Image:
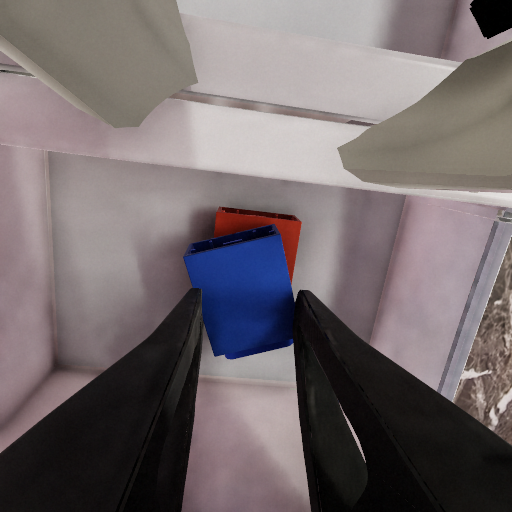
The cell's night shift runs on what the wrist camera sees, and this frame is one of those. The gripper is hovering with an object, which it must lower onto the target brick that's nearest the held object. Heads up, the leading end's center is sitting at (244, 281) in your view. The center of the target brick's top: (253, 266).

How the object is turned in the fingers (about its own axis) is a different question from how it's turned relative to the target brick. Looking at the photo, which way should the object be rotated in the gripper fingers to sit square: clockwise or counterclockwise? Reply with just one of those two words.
clockwise

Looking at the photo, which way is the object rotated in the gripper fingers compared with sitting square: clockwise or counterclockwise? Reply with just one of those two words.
counterclockwise

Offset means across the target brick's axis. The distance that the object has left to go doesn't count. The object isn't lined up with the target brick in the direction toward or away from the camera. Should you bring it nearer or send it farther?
Nearer

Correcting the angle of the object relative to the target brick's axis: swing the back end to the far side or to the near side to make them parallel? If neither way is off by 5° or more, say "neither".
neither

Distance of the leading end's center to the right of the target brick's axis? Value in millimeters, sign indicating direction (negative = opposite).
-3.9

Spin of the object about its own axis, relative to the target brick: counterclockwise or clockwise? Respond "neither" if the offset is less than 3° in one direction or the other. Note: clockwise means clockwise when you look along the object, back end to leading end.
counterclockwise

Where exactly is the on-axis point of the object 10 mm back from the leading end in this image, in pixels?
(245, 291)

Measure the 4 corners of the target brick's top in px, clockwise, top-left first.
(215, 211), (302, 221), (286, 316), (206, 308)

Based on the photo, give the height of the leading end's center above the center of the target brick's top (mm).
1.7

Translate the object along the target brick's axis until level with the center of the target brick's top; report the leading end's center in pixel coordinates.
(244, 279)

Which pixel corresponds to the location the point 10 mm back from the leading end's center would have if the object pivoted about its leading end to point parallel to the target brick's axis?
(244, 291)
